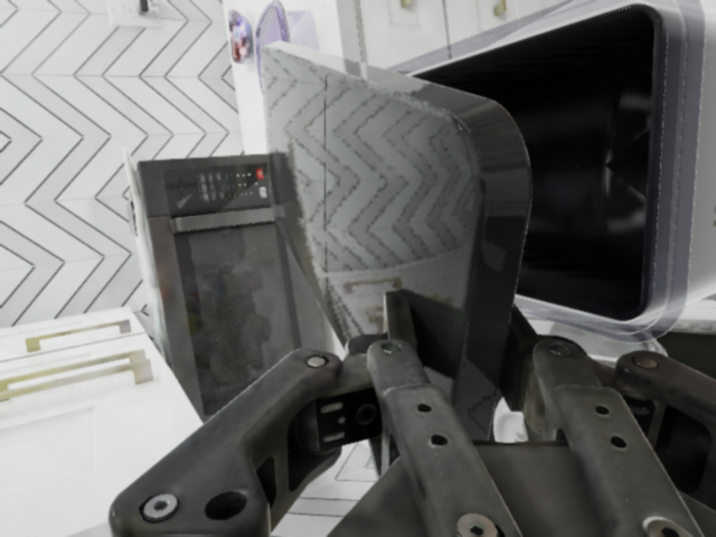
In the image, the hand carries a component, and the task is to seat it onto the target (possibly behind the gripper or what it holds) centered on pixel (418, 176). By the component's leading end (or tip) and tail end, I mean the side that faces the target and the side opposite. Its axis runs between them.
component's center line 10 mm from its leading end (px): (319, 195)
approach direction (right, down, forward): [0.88, -0.16, 0.45]
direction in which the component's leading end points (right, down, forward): [0.94, -0.14, 0.30]
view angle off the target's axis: 54.8°
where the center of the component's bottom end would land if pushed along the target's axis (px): (432, 184)
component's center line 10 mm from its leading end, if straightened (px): (320, 195)
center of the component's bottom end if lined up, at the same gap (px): (326, 184)
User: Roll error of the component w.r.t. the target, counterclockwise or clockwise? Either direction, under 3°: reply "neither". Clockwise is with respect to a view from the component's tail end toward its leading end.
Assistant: clockwise
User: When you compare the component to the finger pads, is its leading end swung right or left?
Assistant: right
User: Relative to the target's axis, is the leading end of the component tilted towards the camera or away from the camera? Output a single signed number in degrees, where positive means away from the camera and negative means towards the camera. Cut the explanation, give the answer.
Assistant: -9.7
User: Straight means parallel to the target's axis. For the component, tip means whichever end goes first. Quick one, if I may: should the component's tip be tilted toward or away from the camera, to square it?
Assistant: Away
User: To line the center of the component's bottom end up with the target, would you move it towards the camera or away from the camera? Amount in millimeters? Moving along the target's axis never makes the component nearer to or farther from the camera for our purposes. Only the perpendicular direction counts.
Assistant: away, 12.8 mm
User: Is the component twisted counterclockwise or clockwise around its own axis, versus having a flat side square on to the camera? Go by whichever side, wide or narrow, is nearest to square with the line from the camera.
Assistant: clockwise
